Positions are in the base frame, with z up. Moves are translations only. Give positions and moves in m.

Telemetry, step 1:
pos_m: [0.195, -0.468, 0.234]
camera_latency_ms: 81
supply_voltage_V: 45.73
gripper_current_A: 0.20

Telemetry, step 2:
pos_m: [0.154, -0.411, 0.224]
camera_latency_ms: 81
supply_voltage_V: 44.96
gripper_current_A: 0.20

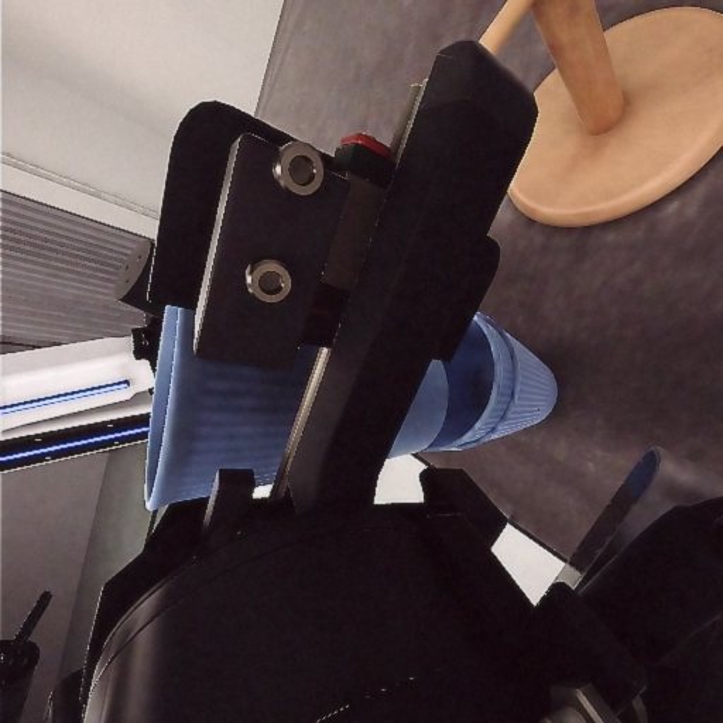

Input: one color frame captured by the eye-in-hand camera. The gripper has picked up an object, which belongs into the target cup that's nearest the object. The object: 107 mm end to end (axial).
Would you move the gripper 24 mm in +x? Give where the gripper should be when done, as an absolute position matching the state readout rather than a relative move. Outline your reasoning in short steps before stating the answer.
Now at [0.154, -0.411, 0.224]
Move by [0.024, 0.000, 0.000]
x: 0.154 + 0.024 = 0.178
y: -0.411 + 0.000 = -0.411
z: 0.224 + 0.000 = 0.224
Final answer: [0.178, -0.411, 0.224]
